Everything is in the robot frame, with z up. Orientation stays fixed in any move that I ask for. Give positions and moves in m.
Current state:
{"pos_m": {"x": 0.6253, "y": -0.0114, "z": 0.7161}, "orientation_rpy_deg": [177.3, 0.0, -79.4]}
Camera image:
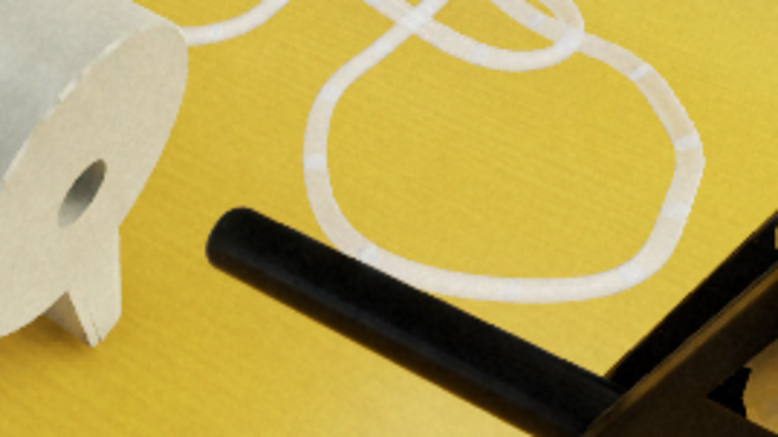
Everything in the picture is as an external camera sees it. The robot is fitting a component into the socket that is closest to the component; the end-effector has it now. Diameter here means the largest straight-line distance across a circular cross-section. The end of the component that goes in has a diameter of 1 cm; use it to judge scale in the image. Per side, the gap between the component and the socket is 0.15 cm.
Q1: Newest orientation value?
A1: [177.3, 0.0, -79.4]
